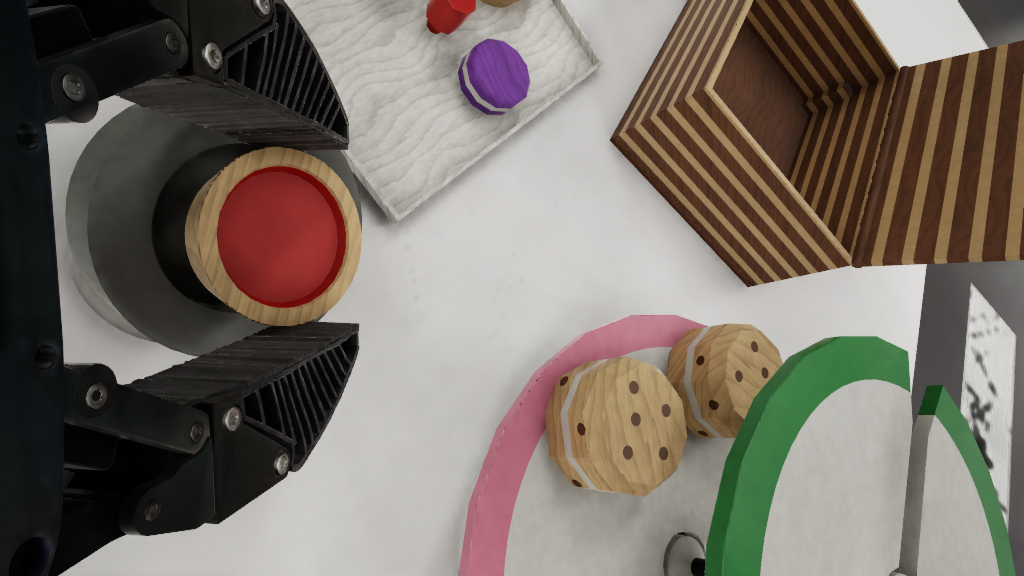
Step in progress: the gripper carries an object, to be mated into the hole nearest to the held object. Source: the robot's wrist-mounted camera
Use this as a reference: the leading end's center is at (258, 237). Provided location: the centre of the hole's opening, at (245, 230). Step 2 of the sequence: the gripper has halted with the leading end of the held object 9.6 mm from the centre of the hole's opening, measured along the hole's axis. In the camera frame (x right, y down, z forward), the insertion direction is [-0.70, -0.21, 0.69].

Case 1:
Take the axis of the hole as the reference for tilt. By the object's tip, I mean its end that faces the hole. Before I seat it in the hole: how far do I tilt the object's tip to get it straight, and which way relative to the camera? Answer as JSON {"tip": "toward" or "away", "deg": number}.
{"tip": "away", "deg": 2.0}
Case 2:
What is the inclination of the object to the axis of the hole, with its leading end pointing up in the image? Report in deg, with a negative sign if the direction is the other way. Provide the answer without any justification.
-10.5
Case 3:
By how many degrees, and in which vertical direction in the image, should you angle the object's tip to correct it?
10.5° up
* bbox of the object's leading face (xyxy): [183, 164, 321, 310]
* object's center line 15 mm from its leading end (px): (285, 237)
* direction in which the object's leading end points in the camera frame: [-0.77, -0.05, 0.64]
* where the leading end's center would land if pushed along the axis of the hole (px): (245, 233)
